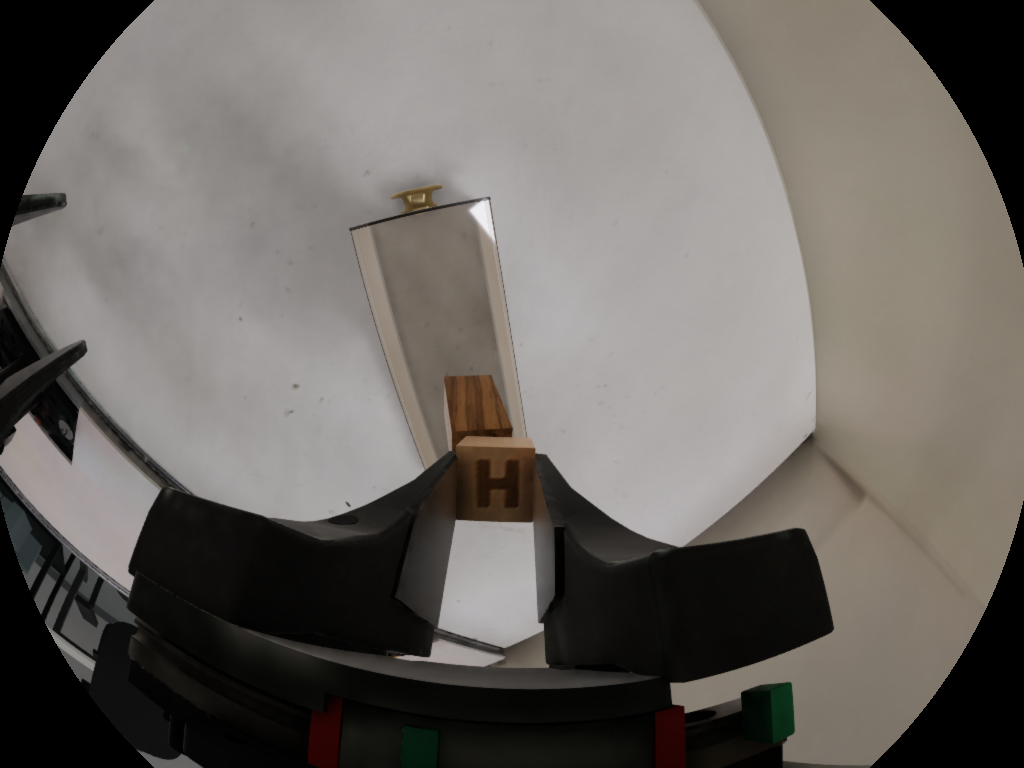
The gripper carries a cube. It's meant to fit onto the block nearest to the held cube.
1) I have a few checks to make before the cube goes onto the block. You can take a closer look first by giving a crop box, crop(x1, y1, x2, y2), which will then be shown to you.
crop(440, 400, 600, 560)
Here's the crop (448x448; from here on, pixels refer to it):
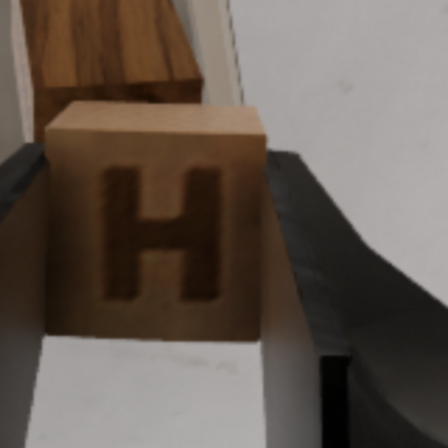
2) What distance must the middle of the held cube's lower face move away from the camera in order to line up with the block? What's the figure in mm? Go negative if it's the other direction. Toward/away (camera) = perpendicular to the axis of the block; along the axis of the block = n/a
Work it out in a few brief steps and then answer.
Leading end at (162, 193), block at (117, 152)
Gap along the axis ≈ 15.0 mm
Pushed straight on, it lands at (145, 137)
Its miss has a component of 6.6 px closer to the camera
Scale that way ≈ 4.45 px/mm
Offset = 6.6 / 4.45 = 1.5 mm
Answer: 1.5
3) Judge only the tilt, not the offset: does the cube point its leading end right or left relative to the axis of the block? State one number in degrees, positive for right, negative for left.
7
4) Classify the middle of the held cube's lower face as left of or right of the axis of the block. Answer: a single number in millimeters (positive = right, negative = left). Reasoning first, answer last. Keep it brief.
Leading end at (162, 193), block at (117, 152)
Gap along the axis ≈ 15.0 mm
Pushed straight on, it lands at (145, 137)
Its miss has a component of 31.2 px right
Scale that way ≈ 5.75 px/mm
Offset = 31.2 / 5.75 = 5.4 mm
Answer: 5.4
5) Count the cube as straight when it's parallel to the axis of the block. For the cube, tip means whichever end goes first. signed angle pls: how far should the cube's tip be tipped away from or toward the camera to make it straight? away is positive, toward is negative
-31°
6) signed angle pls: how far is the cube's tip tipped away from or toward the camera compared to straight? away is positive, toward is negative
+31°
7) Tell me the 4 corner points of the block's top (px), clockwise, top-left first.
(31, 87), (205, 77), (193, 208), (34, 220)
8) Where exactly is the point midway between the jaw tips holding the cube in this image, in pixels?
(158, 135)
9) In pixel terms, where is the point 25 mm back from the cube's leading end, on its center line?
(154, 231)
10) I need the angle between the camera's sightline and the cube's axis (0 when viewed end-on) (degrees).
12°
